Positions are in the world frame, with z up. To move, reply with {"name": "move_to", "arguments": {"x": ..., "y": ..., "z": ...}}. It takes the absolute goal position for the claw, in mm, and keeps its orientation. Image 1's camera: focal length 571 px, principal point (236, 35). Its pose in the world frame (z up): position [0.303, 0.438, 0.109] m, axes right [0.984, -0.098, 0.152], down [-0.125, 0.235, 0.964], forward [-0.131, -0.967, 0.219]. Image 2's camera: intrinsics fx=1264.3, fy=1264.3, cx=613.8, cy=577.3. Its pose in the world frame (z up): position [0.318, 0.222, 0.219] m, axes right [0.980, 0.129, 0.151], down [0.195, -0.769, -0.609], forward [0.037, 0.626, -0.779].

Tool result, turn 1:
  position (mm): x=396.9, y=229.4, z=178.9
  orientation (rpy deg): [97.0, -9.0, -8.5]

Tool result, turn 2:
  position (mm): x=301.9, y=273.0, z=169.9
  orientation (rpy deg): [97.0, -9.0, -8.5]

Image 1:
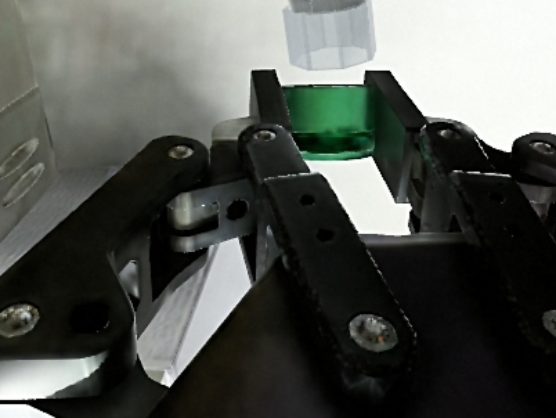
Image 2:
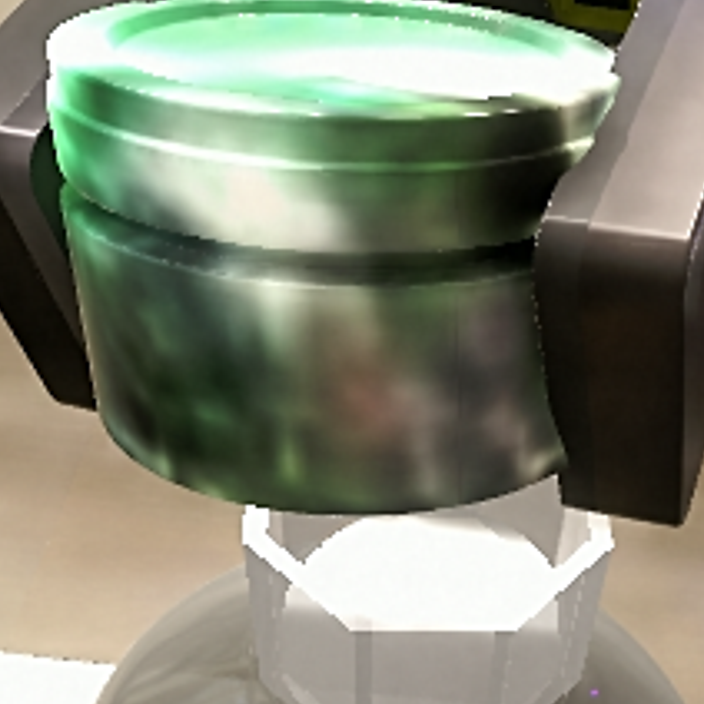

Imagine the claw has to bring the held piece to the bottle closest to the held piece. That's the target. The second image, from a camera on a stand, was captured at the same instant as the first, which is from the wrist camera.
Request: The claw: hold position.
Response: {"name": "move_to", "arguments": {"x": 301.9, "y": 273.0, "z": 169.9}}
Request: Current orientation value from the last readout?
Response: [97.0, -9.0, -8.5]
